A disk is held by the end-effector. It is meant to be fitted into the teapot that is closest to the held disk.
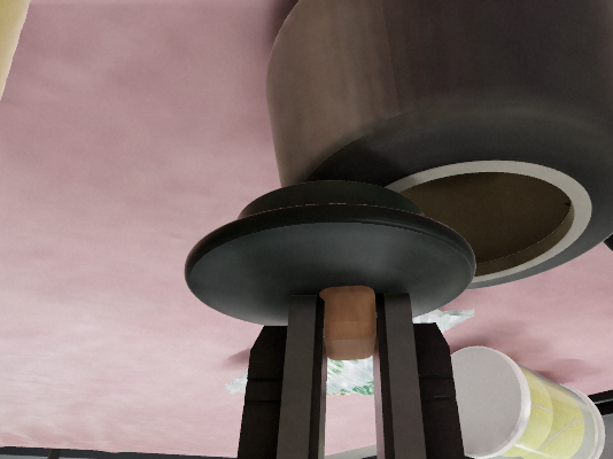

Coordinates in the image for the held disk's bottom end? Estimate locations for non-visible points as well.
x=331, y=231
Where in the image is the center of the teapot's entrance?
x=463, y=235
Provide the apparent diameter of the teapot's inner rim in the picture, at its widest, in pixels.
218
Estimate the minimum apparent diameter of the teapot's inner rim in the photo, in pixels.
103
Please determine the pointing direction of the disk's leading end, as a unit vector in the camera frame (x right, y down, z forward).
[-0.05, -0.88, 0.47]
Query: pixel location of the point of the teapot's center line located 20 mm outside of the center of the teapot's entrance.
x=476, y=314
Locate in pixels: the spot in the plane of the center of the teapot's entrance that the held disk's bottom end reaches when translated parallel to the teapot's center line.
x=331, y=222
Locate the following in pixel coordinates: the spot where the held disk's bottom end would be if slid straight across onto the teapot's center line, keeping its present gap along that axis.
x=465, y=243
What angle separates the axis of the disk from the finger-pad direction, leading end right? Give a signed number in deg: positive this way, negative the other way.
-1
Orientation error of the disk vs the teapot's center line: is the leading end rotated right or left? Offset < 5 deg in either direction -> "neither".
neither
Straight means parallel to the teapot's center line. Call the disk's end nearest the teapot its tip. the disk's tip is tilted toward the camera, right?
yes
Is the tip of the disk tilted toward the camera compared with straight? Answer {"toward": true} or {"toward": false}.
{"toward": true}
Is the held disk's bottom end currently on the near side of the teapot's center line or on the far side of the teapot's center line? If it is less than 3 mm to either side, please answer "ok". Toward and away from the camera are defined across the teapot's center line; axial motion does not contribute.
near side
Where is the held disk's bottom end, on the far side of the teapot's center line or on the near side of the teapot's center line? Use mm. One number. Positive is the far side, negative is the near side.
-11.1
